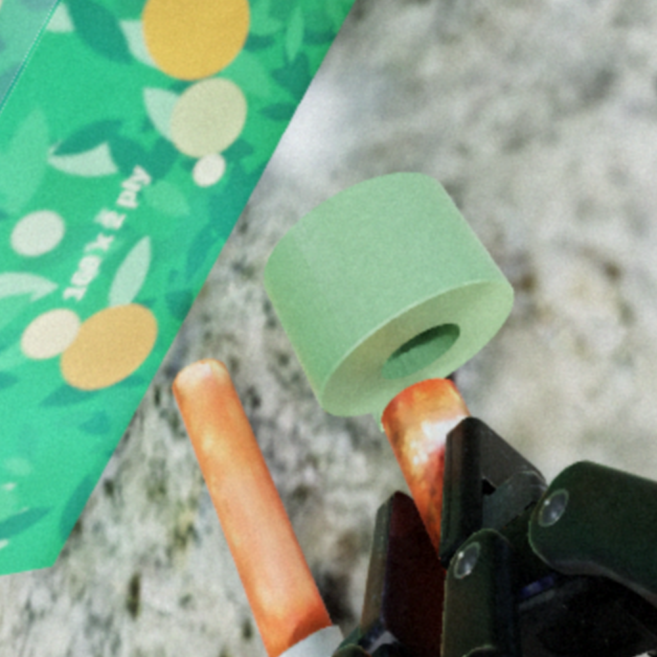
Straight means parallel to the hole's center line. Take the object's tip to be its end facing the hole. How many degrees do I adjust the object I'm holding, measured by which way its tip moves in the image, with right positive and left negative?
-3°
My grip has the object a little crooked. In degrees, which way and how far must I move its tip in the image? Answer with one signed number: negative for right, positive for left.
3°
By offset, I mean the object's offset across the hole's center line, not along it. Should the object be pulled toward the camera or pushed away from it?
pulled
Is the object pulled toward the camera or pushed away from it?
pushed
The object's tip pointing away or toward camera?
away
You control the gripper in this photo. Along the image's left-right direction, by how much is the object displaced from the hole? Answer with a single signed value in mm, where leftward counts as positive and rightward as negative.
+6 mm
